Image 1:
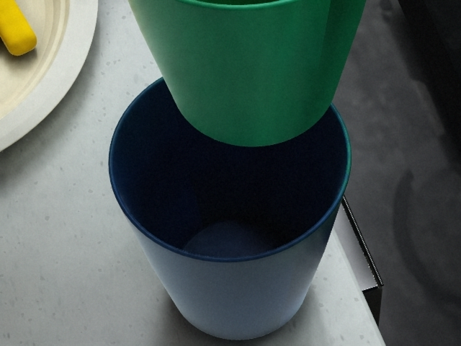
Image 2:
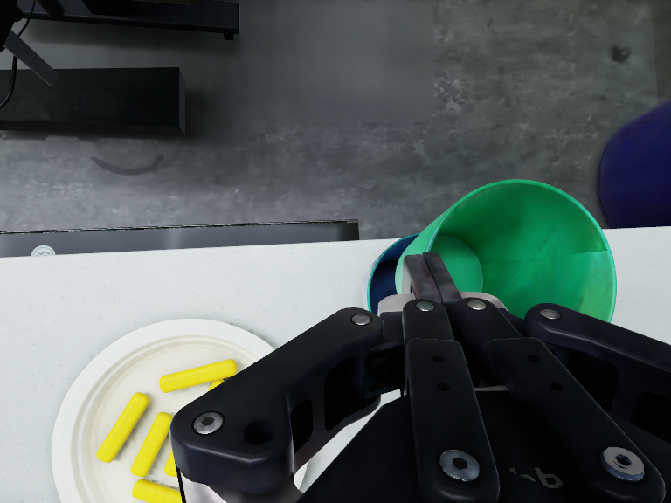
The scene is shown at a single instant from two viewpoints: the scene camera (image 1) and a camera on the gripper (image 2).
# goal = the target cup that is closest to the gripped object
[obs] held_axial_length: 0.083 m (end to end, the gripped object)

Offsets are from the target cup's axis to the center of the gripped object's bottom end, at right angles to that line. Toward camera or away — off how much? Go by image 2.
6 mm toward the camera.
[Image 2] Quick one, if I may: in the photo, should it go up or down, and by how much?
Down, 10 mm
